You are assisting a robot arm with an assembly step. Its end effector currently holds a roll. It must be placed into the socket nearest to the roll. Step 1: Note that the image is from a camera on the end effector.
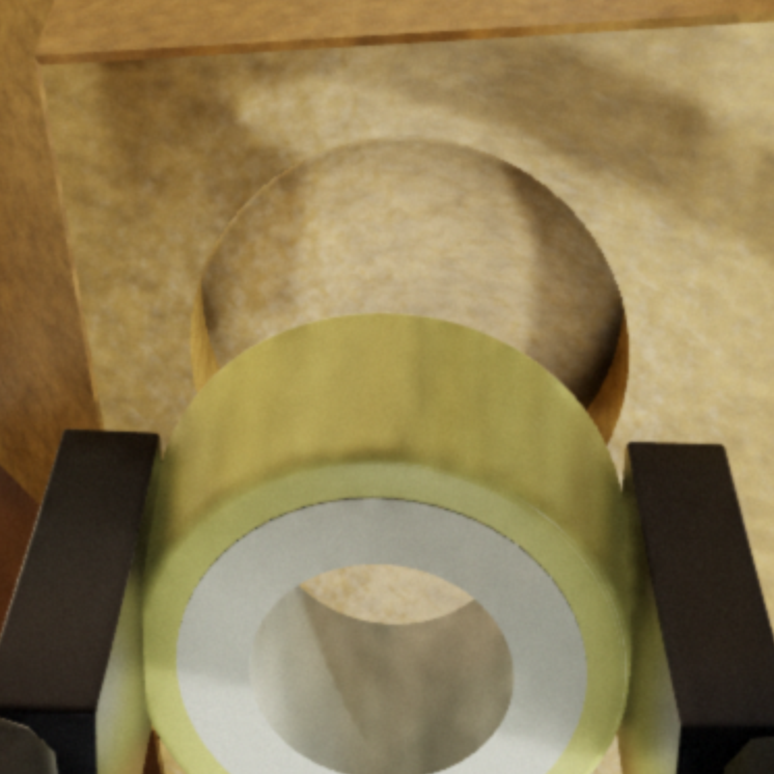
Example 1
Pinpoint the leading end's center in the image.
(390, 521)
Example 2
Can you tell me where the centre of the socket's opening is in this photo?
(409, 358)
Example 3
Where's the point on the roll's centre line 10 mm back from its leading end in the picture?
(386, 613)
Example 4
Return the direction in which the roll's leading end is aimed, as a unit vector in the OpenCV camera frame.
[0.02, -0.58, 0.82]
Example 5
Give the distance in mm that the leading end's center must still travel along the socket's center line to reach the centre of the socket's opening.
27 mm
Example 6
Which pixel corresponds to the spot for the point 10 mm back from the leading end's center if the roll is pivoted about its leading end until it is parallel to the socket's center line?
(386, 605)
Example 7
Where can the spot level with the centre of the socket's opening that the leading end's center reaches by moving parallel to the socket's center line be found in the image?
(400, 332)
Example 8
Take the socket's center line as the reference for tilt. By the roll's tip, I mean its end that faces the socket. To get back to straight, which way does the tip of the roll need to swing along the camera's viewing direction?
Away from the camera
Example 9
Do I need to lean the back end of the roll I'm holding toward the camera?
Yes.
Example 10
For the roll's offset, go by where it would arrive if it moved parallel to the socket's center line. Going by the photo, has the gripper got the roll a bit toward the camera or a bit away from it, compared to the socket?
A bit toward the camera, 3 mm.
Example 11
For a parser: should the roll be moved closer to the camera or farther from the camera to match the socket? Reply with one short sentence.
It should be moved farther from the camera.
